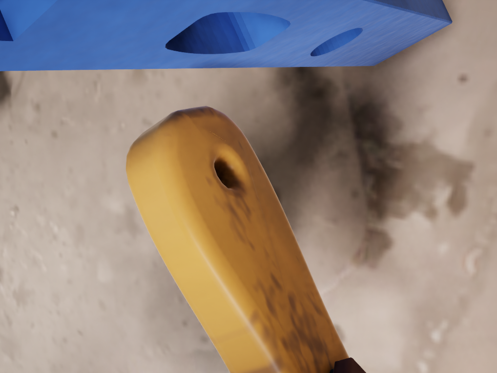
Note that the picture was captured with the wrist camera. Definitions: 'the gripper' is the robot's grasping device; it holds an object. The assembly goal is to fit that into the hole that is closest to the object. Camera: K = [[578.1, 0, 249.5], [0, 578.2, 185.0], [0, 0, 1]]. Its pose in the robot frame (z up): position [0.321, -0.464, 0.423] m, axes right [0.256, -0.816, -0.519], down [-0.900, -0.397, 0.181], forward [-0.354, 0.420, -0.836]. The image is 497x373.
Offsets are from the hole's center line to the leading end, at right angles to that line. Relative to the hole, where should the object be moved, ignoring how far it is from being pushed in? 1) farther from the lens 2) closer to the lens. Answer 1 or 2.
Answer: 2
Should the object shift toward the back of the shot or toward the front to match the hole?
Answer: Toward the front
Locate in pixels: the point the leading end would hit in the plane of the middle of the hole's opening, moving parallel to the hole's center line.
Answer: [152, 74]
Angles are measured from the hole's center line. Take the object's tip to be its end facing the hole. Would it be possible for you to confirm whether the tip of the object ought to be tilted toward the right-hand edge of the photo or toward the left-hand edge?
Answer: It ought to be tilted toward the right-hand edge.
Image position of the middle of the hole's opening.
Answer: [233, 34]
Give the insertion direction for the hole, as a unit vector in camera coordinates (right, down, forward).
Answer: [-0.40, -0.91, 0.05]
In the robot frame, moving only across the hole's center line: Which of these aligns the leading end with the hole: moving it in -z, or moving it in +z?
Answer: -z
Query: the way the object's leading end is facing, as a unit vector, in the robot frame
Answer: [0.67, 0.74, 0.03]
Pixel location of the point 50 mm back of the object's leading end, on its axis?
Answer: [268, 314]
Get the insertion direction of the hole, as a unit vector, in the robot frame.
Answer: [0.70, 0.71, 0.00]
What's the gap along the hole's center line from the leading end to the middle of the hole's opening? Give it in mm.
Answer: 11.7 mm
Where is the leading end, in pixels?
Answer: [172, 119]
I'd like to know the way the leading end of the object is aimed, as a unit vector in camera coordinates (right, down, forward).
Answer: [-0.44, -0.89, 0.05]
